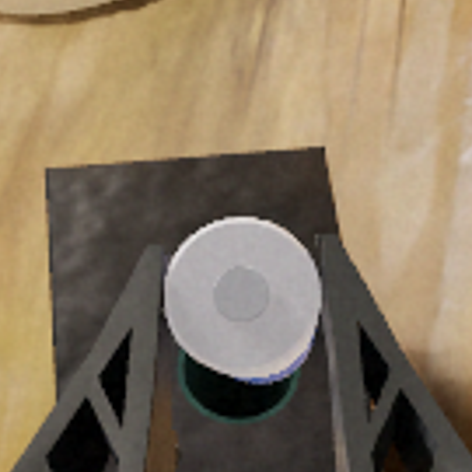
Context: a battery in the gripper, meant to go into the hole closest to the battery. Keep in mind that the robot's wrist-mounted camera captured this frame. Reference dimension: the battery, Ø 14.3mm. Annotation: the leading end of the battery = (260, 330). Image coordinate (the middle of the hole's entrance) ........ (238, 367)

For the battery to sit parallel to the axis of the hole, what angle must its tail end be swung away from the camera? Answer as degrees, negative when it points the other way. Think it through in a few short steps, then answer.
If it were straight, the battery would be seen about 27° from end-on
It's seen about 4° from end-on
Its tail end leans 27 - 4 = 23° toward the camera, so its leading end points away from the camera
Final answer: 23
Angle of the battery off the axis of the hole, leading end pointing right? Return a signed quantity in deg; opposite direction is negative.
3
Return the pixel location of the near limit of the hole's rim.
(234, 418)
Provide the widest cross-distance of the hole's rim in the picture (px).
111
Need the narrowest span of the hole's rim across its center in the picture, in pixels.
100
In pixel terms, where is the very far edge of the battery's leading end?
(263, 277)
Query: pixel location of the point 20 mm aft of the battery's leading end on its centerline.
(254, 318)
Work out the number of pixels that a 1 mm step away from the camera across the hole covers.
6.3
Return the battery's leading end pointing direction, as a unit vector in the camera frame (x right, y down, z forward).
[0.02, 0.08, 1.00]
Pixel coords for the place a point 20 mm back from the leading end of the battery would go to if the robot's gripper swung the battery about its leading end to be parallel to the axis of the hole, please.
(267, 254)
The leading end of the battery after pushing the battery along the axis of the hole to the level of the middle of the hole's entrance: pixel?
(257, 367)
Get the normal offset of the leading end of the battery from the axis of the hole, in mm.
2.7
